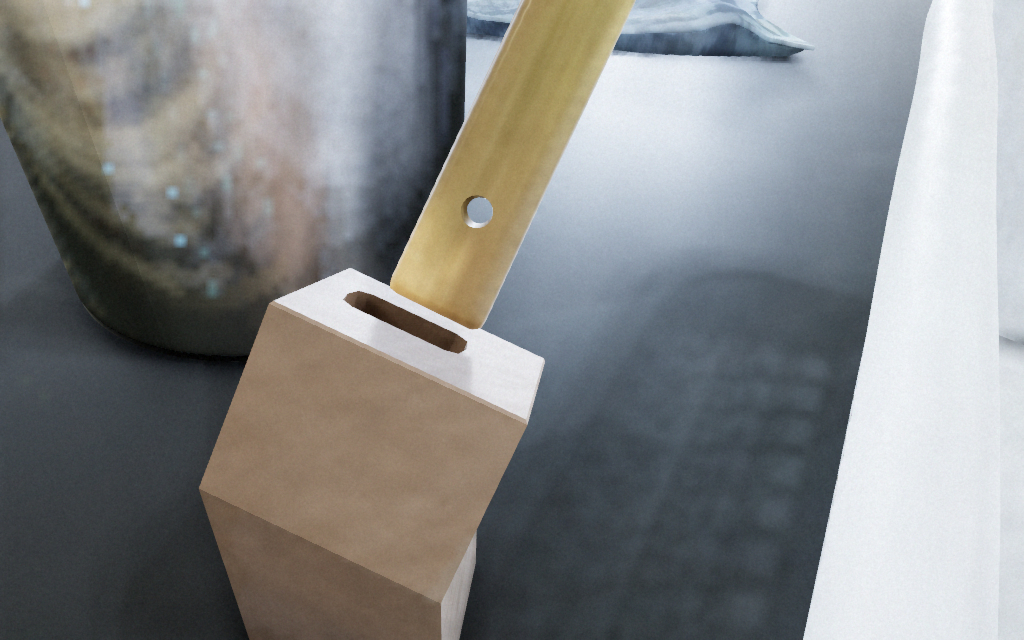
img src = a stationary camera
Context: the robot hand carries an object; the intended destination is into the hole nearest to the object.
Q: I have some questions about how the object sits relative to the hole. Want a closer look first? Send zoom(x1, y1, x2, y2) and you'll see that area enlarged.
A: zoom(190, 0, 730, 540)
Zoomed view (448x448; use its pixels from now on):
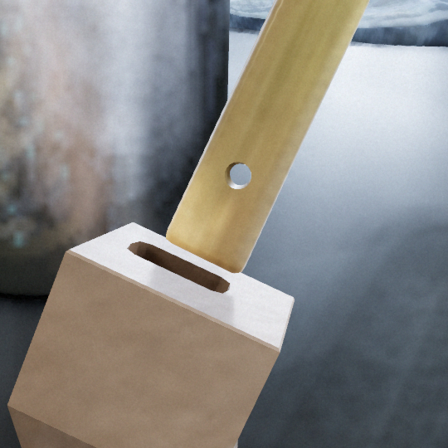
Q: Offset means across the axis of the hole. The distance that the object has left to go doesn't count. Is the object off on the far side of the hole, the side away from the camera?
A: No
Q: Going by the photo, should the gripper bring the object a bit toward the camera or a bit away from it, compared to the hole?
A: A bit away from the camera, 1 mm.
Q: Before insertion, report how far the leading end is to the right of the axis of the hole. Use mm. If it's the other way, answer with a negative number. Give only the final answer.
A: 4
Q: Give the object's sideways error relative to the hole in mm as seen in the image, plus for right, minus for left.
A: +4 mm
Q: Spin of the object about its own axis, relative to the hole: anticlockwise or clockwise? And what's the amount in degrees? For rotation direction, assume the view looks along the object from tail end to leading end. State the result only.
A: 1° anticlockwise
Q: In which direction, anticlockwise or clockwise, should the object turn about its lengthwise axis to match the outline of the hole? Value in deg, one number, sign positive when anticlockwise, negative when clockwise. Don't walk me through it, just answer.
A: -1
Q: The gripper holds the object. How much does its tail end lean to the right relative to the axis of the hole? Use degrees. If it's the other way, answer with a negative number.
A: 1
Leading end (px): [202, 257]
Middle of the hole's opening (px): [180, 266]
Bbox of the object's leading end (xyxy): [163, 238, 239, 277]
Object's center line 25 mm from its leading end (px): [250, 153]
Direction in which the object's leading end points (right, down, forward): [-0.43, 0.88, 0.22]
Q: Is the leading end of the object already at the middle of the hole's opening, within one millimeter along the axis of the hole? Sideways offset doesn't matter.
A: No
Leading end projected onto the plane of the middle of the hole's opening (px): [194, 274]
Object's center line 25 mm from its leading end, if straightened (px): [247, 152]
